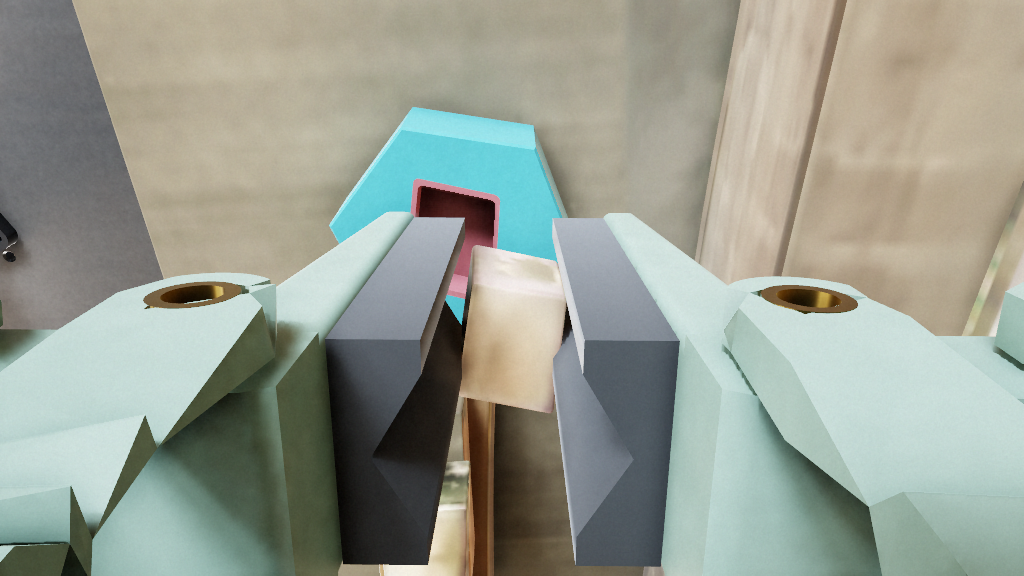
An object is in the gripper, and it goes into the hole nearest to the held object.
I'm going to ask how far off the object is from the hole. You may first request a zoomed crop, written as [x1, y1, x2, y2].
[290, 30, 690, 430]
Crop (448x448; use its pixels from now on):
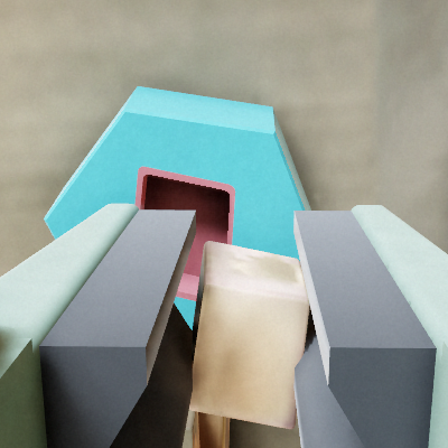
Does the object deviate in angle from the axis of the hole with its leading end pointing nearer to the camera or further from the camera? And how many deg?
further, 1°
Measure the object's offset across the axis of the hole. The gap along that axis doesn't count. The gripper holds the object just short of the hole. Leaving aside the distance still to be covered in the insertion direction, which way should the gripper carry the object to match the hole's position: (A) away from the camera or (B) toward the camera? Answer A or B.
A
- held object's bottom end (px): (248, 313)
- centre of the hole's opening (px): (185, 240)
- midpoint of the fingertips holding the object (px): (244, 292)
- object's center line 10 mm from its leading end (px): (247, 350)
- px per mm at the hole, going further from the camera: 5.2
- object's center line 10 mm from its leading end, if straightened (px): (248, 351)
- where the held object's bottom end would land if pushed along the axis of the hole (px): (248, 231)
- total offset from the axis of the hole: 11 mm
